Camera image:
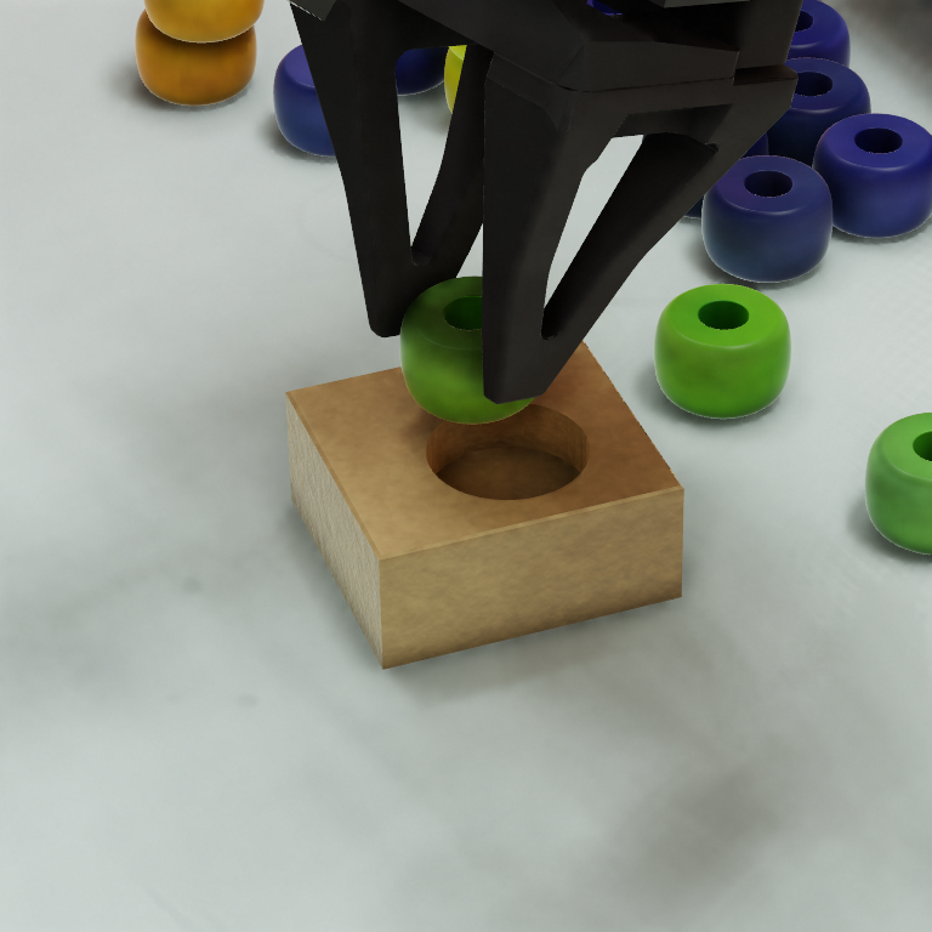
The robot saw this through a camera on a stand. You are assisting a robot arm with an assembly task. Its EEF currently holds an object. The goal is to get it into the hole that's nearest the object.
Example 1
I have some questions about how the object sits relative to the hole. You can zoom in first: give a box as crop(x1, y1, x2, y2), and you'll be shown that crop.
crop(290, 150, 720, 580)
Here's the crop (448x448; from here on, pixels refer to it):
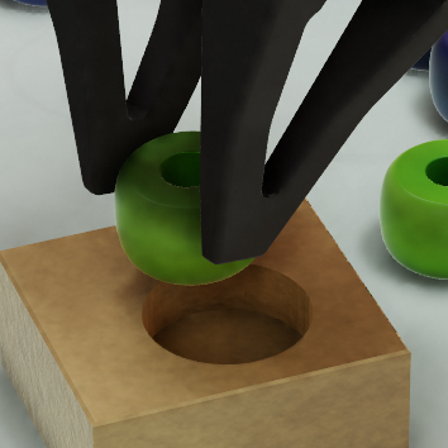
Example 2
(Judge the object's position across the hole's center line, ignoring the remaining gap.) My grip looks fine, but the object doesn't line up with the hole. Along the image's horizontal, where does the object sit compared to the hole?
To the left of it.
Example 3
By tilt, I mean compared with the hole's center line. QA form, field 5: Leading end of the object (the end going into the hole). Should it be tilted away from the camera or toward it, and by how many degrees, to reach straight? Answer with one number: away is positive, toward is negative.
-3.6°
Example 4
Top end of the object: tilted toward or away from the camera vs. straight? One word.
toward
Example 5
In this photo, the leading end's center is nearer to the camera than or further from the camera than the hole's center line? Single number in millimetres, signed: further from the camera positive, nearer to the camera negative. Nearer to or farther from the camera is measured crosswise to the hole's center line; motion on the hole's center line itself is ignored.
11.9
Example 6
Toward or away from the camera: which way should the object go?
Toward the camera
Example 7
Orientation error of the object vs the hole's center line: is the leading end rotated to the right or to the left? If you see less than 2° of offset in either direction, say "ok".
Right
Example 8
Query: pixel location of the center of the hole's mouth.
[227, 312]
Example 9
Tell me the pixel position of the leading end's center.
[194, 246]
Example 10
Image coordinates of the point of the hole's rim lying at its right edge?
[313, 311]
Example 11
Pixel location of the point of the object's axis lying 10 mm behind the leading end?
[191, 204]
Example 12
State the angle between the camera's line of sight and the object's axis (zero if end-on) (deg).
50.8
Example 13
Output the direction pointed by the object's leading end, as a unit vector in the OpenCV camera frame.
[0.06, 0.76, 0.65]
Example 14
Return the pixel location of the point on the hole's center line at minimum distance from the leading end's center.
[226, 283]
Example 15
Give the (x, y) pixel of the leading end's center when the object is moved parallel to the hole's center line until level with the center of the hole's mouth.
[194, 275]
